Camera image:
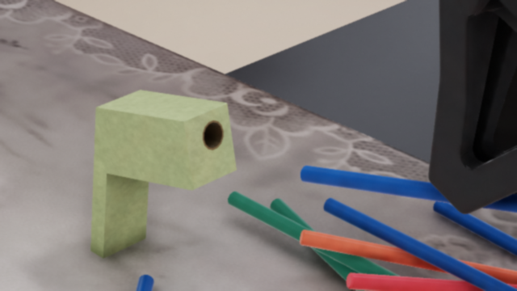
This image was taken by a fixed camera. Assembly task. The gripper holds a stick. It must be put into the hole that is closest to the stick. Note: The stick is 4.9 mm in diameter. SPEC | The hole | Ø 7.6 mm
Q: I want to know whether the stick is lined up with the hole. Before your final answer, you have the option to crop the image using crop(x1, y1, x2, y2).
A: crop(160, 20, 380, 240)
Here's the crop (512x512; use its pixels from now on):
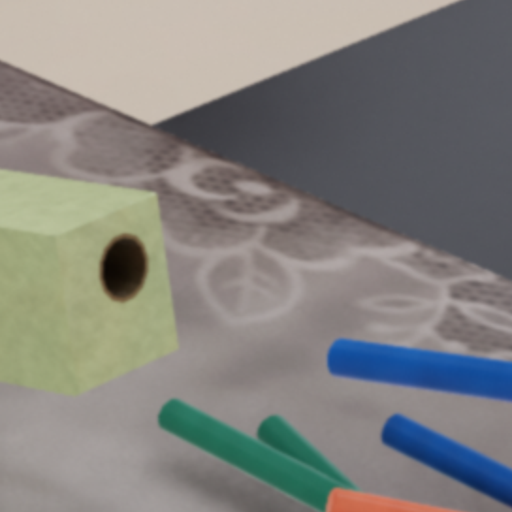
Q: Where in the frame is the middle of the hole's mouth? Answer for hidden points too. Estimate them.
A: (123, 267)
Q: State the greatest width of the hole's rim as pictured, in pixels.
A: 60
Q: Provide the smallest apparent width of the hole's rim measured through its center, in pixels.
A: 41
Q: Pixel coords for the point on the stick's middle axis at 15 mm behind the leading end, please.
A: (436, 371)
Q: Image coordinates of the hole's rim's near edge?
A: (102, 264)
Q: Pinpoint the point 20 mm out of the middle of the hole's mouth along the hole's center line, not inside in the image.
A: (238, 287)
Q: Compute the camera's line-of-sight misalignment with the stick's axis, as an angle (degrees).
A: 53
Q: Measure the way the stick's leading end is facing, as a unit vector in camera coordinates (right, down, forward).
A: [-0.78, -0.10, 0.62]
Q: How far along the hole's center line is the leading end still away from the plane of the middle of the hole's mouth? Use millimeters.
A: 31.5 mm
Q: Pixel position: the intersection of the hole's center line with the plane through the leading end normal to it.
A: (307, 298)
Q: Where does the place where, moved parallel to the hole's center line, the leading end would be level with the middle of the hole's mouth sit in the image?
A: (153, 324)
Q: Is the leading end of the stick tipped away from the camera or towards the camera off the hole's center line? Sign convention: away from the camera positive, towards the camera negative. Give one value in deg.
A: -5
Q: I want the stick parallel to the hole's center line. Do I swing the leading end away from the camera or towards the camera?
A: away
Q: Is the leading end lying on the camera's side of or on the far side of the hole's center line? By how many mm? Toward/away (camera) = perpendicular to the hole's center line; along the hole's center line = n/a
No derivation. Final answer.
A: 7.0 mm to the far side
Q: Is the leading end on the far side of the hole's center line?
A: yes
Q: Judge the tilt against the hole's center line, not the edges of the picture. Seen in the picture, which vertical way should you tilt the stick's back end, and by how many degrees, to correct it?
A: Down, 2°
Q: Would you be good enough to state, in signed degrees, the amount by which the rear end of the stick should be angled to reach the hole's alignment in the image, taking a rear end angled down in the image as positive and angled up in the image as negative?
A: +2°
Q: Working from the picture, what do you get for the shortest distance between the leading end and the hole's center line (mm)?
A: 9.5
